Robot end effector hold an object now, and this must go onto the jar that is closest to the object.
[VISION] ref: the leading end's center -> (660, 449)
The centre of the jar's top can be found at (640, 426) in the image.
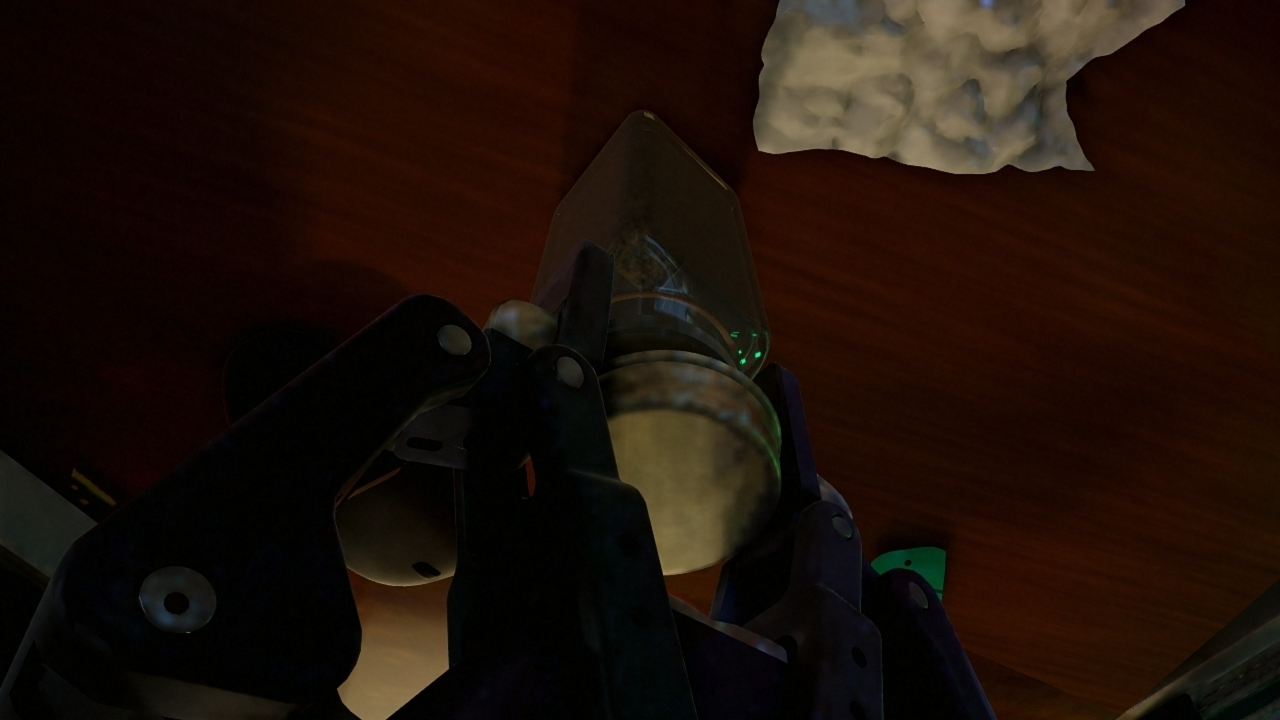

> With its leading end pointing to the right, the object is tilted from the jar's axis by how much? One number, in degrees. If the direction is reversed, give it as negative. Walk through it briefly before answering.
Leading end at (660, 449)
10 mm back along its center line: (660, 490)
If it were straight, that would be at (663, 487)
The difference has a component of 2.7 px to the left
At about 5.68 px/mm, that's 2.7 / 5.68 = 0.5 mm
Its rear end leans asin(0.5 / 10) = 3° that way, so its leading end points to the right
So: 3

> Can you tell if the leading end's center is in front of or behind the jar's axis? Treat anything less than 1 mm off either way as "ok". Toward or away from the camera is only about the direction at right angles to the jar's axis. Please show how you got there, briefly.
Leading end at (660, 449), jar at (640, 426)
Gap along the axis ≈ 4.9 mm
Pushed straight on, it lands at (659, 432)
Its miss has a component of 7.1 px away from the viewer
Scale that way ≈ 4.04 px/mm
Offset = 7.1 / 4.04 = 1.8 mm
So: behind

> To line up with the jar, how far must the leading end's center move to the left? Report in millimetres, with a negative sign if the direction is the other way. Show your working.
Leading end at (660, 449), jar at (640, 426)
Gap along the axis ≈ 4.9 mm
Pushed straight on, it lands at (659, 432)
Its miss has a component of 18.7 px to the right
Scale that way ≈ 5.21 px/mm
Offset = 18.7 / 5.21 = 3.6 mm
So: 3.6

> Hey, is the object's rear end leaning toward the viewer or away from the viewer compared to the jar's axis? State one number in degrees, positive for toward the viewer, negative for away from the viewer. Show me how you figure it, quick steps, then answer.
Leading end at (660, 449)
10 mm back along its center line: (660, 490)
If it were straight, that would be at (663, 487)
The difference has a component of 3.5 px away from the viewer
At about 4.14 px/mm, that's 3.5 / 4.14 = 0.8 mm
Its rear end leans asin(0.8 / 10) = 5° that way, so its leading end points toward the viewer
So: -5

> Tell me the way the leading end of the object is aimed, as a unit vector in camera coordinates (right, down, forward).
[0.02, -0.63, 0.78]

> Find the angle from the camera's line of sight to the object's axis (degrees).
46

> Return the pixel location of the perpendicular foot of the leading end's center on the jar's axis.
(640, 443)
